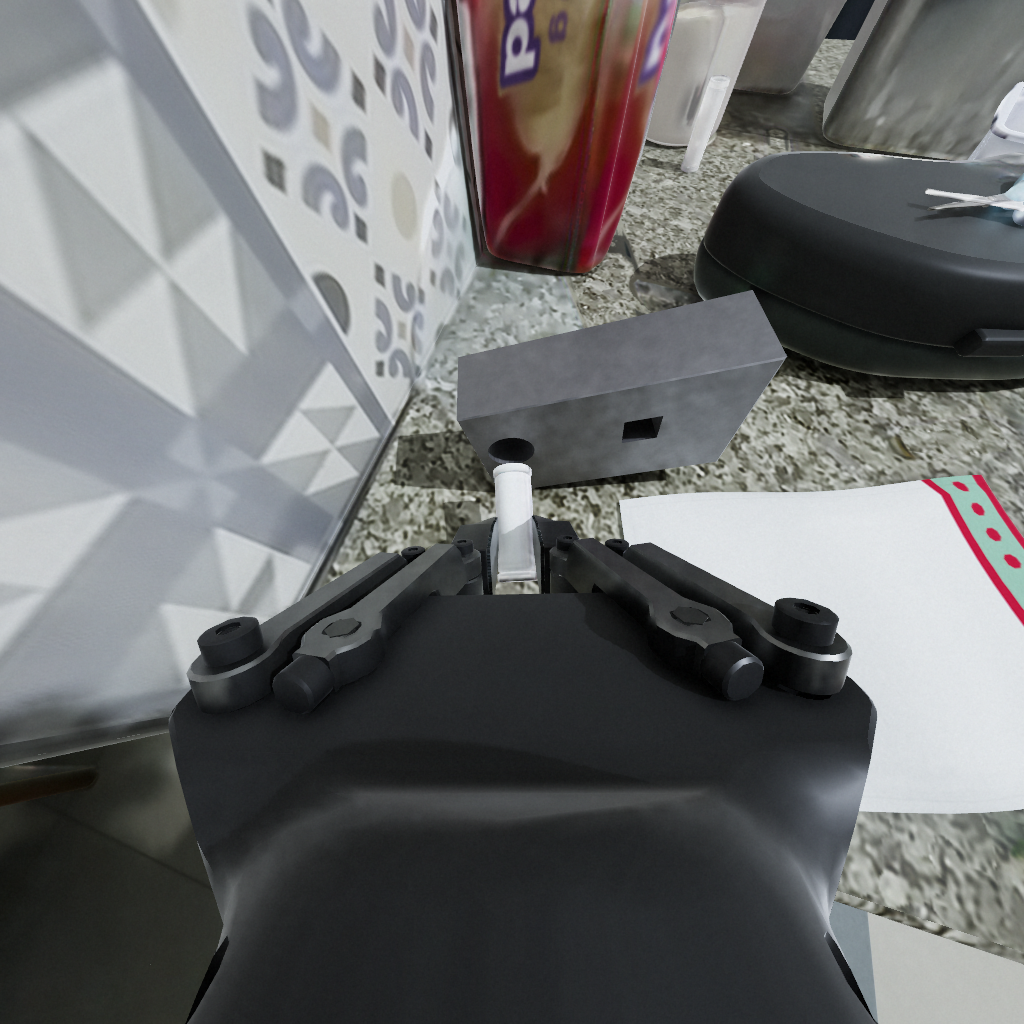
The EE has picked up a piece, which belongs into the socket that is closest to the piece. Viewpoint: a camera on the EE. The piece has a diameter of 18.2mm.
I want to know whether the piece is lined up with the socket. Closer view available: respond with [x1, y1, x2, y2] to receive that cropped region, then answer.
[410, 390, 610, 590]
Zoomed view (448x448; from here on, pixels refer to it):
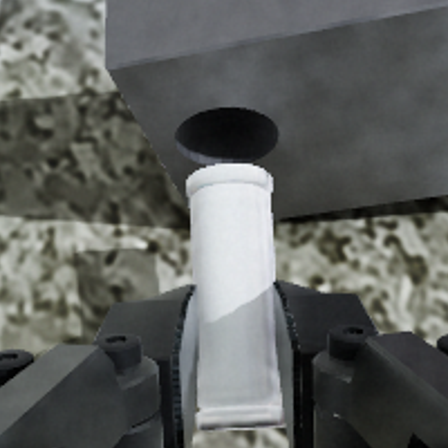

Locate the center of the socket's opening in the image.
(226, 138)

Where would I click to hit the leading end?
(228, 178)

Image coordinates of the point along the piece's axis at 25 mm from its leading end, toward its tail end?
(234, 291)

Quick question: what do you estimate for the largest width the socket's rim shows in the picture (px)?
104

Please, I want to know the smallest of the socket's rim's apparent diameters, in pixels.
59

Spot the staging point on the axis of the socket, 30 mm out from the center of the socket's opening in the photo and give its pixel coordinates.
(233, 262)

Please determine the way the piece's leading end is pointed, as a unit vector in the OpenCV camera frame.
[-0.05, -0.97, 0.23]

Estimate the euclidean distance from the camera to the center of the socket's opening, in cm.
16.4 cm

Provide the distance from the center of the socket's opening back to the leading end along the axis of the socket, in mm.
9.8

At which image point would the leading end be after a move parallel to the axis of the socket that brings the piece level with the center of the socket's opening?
(226, 139)

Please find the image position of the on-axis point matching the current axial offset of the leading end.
(228, 177)

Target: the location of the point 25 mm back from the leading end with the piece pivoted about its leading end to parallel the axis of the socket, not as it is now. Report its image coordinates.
(234, 285)

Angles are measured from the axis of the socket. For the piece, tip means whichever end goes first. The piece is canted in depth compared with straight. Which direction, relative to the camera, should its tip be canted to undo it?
Away from the camera

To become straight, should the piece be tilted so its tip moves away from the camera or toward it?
It should be tilted so its tip moves away from the camera.

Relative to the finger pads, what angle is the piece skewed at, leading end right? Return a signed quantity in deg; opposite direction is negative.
-1

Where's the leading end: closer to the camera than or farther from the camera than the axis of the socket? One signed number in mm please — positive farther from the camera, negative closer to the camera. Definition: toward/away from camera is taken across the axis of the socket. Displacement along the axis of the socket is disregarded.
0.4

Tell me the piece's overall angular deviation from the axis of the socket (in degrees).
10
